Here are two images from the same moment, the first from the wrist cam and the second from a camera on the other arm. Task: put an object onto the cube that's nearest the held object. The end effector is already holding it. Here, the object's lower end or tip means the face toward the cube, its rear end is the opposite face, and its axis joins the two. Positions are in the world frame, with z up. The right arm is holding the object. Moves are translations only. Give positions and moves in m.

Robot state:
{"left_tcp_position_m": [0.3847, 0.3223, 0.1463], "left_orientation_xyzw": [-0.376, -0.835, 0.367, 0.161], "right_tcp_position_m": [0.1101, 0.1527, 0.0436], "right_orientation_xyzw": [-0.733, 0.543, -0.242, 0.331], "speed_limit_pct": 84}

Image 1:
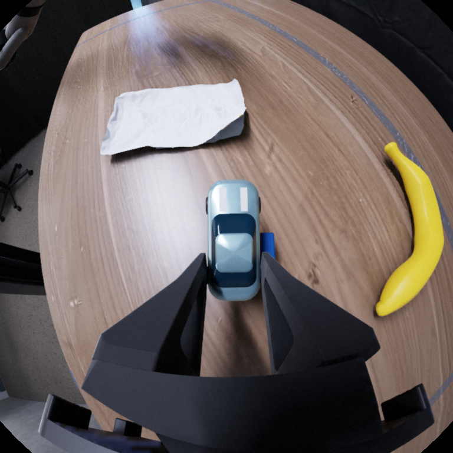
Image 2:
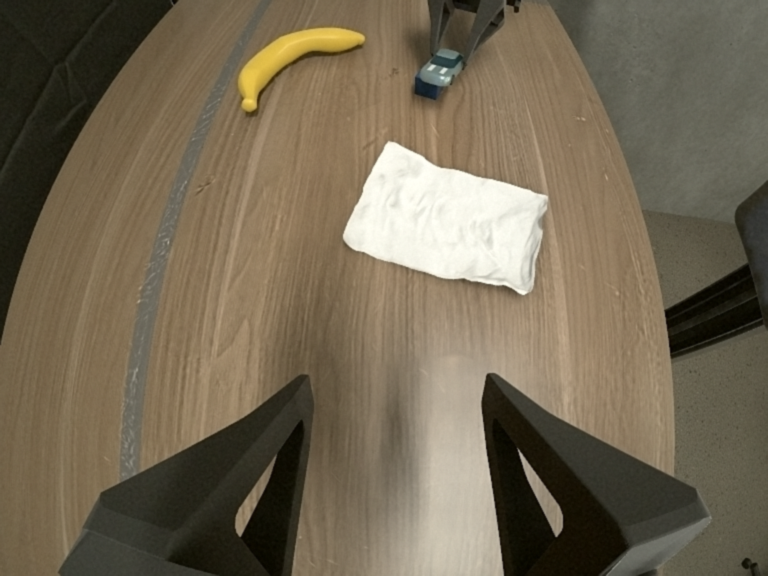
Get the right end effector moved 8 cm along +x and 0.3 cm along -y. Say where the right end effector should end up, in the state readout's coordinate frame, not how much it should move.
[0.1901, 0.1497, 0.0436]
